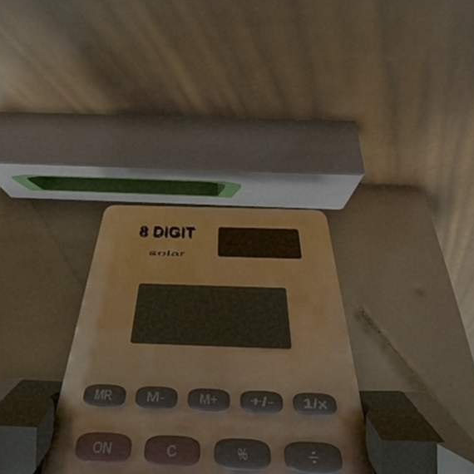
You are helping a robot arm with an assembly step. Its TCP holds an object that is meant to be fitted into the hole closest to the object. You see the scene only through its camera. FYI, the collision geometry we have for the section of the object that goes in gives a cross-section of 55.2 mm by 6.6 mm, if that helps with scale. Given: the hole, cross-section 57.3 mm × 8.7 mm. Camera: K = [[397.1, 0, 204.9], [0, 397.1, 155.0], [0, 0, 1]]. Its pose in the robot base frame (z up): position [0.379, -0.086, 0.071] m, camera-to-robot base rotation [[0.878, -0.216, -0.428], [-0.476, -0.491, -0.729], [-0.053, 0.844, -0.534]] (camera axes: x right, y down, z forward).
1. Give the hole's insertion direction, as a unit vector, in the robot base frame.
[0.00, 0.00, -1.00]
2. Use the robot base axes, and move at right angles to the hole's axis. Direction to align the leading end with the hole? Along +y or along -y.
+y
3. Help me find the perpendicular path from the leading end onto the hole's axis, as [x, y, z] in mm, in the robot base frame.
[-27.5, 3.6, 0.0]
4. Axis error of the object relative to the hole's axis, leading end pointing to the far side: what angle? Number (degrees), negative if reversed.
8
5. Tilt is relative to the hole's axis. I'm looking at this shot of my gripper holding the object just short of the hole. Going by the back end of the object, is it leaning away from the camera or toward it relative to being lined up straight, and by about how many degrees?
Toward the camera, 8°
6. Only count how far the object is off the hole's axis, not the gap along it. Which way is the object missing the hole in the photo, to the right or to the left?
It's missing it to the right.
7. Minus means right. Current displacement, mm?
-24 mm
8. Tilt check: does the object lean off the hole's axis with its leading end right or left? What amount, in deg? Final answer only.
0°
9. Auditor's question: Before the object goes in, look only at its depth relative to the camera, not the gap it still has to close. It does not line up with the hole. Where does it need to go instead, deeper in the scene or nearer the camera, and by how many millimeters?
Deeper in the scene, 13 mm
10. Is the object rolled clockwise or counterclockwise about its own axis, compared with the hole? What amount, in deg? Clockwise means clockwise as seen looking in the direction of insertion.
0°
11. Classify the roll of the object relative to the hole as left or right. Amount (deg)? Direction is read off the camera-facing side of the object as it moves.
0°
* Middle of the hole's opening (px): [126, 186]
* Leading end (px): [214, 210]
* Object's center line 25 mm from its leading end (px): [211, 310]
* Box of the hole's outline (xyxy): [30, 176, 225, 195]
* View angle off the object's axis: 57°
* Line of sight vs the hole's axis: 63°
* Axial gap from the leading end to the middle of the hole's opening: 11 mm
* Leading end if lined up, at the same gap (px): [120, 221]
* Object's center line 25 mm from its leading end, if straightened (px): [209, 315]
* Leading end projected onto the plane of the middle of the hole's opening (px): [215, 173]
